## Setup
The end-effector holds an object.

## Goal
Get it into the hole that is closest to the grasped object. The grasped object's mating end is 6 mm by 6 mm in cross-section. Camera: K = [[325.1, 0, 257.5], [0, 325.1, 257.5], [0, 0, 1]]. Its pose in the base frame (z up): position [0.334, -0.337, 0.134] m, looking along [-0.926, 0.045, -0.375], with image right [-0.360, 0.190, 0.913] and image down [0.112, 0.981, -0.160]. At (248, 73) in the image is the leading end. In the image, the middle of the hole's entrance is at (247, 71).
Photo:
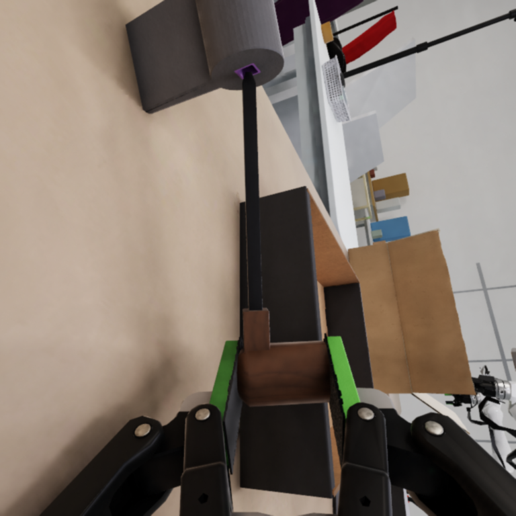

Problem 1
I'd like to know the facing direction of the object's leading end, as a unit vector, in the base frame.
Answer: [-0.13, -0.98, 0.12]

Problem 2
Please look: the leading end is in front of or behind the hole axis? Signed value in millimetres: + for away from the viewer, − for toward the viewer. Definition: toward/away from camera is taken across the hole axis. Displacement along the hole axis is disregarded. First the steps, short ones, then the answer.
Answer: Leading end at (248, 73), hole at (247, 71)
Gap along the axis ≈ 0.6 mm
Pushed straight in, it lands at (248, 71)
Its miss has a component of 0.4 px away from the viewer
Scale that way ≈ 1.16 px/mm
Offset = 0.4 / 1.16 = 0.3 mm
Answer: 0.3

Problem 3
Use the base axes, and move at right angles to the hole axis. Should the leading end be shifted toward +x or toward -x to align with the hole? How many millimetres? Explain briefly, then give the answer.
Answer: Move to the right ≈ -0.2 mm, along [-0.30, 0.00, 0.95]
Move away from the viewer ≈ -0.3 mm, along [-0.95, 0.00, -0.30]
x: -0.2 × -0.3 + -0.3 × -0.95 = 0.3 mm
Answer: 0.3 mm +x

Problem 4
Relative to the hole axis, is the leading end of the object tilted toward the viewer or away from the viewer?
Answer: Away

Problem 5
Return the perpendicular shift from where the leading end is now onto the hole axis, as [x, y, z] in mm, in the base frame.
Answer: [0.4, 0.0, -0.1]

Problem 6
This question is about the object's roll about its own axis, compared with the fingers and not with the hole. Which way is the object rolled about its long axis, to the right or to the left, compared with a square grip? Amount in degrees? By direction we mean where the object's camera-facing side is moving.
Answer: Hard to tell from this view: somewhere between 0° and 34° right. A closer look or another angle would help.

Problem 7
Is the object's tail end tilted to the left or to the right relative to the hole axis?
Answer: Left

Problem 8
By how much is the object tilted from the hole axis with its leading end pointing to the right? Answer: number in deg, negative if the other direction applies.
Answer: 9

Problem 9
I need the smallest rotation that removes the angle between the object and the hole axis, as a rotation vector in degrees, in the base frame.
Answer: [7, 0, 7]
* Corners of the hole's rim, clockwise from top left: (236, 71), (252, 64), (258, 72), (243, 78)
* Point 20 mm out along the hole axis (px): (256, 116)
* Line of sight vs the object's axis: 59°
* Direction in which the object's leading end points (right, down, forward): [-0.03, -1.00, 0.03]
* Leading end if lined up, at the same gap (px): (248, 73)
